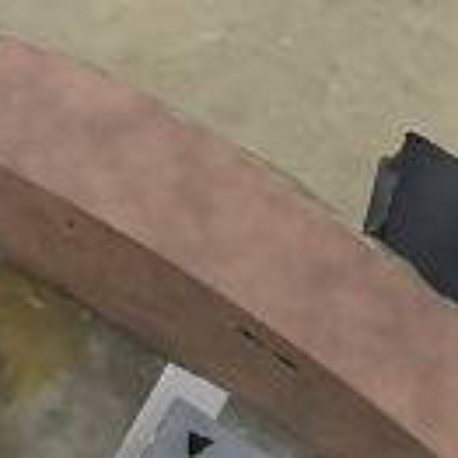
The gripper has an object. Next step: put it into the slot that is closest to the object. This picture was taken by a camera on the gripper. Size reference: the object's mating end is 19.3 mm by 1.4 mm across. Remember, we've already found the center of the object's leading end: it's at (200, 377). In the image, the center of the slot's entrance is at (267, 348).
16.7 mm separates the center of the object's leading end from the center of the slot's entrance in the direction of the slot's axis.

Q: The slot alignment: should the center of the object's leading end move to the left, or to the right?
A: right
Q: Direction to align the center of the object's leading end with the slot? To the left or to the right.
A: right
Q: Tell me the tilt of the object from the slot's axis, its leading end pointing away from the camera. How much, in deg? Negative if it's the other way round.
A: -2
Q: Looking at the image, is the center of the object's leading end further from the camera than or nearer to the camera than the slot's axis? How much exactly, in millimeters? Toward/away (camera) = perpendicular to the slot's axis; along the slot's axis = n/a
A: Hard to tell from this view: probably between 4.0 mm nearer and 6.0 mm further. A closer look or another angle would help.
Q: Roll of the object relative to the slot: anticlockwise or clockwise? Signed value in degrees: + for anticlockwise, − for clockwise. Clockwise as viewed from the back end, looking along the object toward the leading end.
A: 17
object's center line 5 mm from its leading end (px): (190, 392)
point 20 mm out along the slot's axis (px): (233, 408)
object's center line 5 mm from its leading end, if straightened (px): (190, 392)
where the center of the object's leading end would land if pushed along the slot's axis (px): (229, 328)
